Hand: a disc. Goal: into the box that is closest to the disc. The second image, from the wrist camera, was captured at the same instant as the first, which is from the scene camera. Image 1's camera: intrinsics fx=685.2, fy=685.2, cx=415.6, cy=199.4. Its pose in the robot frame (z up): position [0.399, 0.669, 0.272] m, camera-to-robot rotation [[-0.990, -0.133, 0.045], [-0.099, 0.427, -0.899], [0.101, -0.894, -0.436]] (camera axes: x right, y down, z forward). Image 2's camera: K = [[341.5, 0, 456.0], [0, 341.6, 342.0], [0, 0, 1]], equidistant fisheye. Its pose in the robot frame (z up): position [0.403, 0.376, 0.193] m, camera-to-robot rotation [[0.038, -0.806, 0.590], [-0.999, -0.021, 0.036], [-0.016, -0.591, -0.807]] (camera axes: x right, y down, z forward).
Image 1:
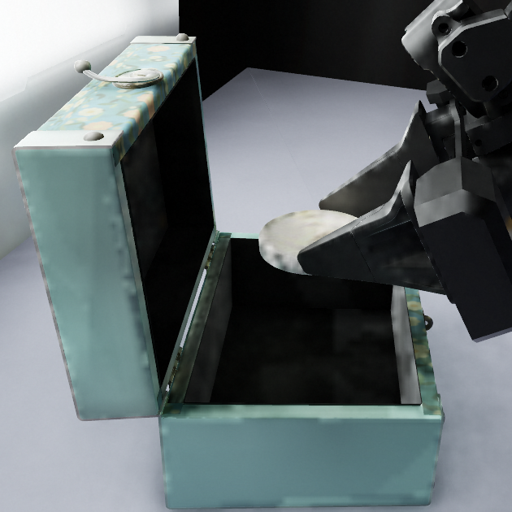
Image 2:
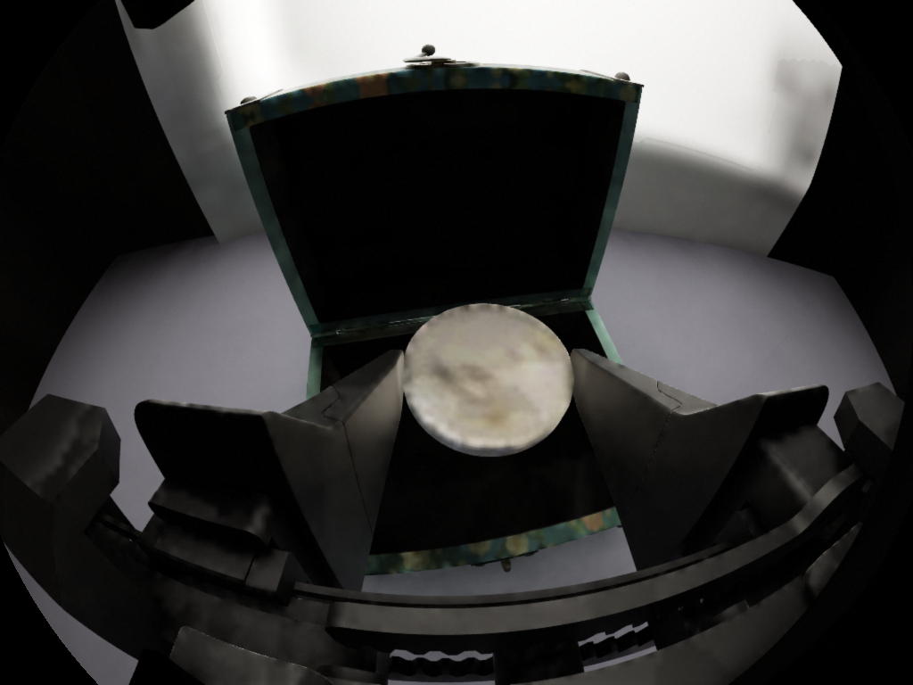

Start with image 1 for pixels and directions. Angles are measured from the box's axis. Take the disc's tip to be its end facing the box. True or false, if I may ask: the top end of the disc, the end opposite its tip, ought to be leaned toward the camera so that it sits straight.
True
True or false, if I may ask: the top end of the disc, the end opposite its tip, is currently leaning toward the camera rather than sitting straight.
False
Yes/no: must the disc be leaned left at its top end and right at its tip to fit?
no
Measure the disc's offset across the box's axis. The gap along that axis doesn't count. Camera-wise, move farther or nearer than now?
Nearer
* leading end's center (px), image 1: (316,248)
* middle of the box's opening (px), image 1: (311,308)
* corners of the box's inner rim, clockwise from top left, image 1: (230,237), (397,244), (422,404), (183,403)
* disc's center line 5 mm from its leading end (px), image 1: (316,239)
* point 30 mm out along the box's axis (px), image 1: (313,259)
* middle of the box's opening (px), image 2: (478,419)
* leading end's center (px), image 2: (487,379)
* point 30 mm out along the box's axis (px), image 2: (481,385)
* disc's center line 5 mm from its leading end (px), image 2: (488,371)
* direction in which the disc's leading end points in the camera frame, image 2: [-0.02, 0.63, 0.78]
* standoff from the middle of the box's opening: 36.1 mm
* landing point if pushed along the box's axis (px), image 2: (482,421)
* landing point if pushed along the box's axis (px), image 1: (313,306)
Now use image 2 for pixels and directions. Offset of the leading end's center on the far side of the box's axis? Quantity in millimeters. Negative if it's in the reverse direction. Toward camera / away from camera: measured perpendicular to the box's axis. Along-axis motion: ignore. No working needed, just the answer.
-0.7
